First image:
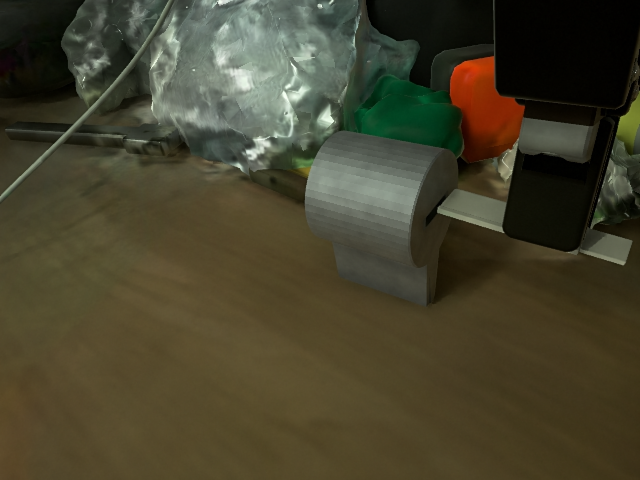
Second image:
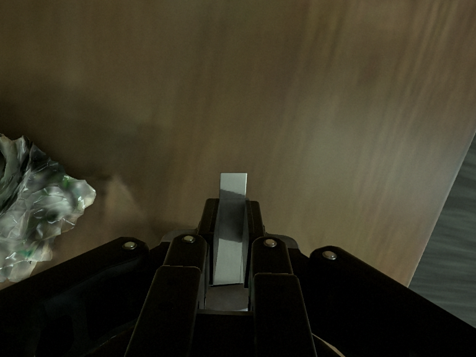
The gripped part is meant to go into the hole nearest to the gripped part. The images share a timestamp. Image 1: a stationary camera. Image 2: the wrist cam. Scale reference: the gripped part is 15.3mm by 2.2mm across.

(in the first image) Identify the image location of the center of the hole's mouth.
[435, 210]
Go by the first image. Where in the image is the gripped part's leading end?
[446, 200]
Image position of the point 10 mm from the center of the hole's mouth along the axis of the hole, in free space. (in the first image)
[464, 217]
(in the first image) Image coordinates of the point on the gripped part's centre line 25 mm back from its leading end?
[521, 221]
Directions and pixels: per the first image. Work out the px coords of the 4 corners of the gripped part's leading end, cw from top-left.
[455, 187], [454, 192], [436, 213], [437, 207]
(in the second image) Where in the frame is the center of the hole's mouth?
[227, 283]
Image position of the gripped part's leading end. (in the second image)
[227, 283]
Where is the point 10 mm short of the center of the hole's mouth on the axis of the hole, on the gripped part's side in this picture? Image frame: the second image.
[227, 265]
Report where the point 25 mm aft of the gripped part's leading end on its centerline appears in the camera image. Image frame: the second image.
[230, 235]
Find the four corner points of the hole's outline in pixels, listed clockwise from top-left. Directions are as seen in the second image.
[209, 282], [242, 278], [244, 283], [210, 287]
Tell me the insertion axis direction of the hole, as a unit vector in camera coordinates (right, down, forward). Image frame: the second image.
[-0.05, 0.95, 0.32]
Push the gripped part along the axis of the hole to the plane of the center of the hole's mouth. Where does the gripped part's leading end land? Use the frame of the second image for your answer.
[227, 288]
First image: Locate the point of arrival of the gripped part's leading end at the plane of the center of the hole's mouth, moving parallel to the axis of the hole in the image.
[437, 197]
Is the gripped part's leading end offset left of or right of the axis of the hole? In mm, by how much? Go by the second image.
0.3 mm right
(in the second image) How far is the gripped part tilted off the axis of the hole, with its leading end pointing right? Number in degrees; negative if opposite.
0
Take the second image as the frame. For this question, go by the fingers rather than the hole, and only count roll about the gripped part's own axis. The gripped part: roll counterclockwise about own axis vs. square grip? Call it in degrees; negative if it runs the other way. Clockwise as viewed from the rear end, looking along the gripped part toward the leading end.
13
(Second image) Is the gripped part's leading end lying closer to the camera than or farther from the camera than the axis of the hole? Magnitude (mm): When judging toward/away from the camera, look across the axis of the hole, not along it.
4.5 mm closer
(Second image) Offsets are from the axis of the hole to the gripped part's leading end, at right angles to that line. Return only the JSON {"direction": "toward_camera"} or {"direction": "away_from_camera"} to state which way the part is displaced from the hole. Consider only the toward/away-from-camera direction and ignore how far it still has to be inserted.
{"direction": "toward_camera"}
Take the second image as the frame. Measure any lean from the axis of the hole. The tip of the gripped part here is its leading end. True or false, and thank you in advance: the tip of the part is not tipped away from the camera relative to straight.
True
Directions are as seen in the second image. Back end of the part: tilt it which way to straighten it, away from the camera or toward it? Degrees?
Toward the camera, 3°
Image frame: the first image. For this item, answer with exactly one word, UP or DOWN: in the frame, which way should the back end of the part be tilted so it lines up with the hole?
UP
